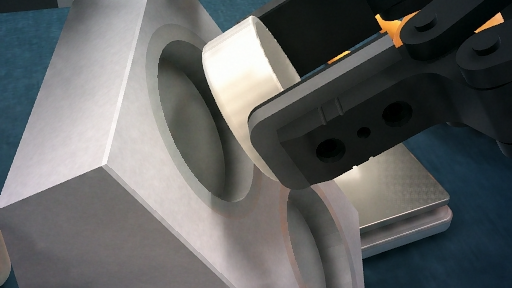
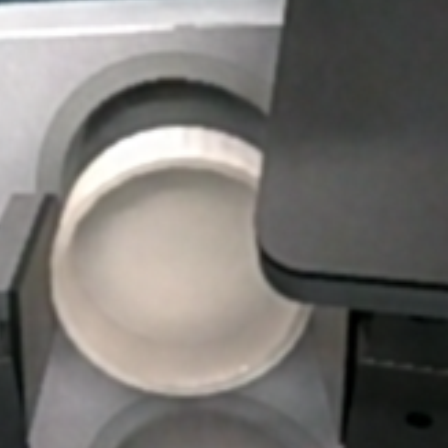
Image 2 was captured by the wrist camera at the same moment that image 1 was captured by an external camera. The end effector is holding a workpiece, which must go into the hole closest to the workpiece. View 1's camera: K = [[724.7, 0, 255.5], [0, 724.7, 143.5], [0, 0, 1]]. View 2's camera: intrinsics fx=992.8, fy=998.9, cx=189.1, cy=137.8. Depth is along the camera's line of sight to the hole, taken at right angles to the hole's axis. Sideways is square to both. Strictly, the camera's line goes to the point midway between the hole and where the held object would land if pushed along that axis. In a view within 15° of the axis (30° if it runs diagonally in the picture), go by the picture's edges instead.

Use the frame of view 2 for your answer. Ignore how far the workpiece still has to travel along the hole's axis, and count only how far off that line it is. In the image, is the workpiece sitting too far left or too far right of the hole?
Right
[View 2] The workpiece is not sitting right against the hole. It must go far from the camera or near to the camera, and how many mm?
Near to the camera, by 2.2 mm.
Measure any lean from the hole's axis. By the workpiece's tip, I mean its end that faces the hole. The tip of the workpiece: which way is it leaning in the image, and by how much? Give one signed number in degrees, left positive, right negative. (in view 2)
10.6°
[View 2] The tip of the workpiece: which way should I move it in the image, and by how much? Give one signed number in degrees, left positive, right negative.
-10.6°
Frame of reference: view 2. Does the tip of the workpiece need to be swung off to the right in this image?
Yes.
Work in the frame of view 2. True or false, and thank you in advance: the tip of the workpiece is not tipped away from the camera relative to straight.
False
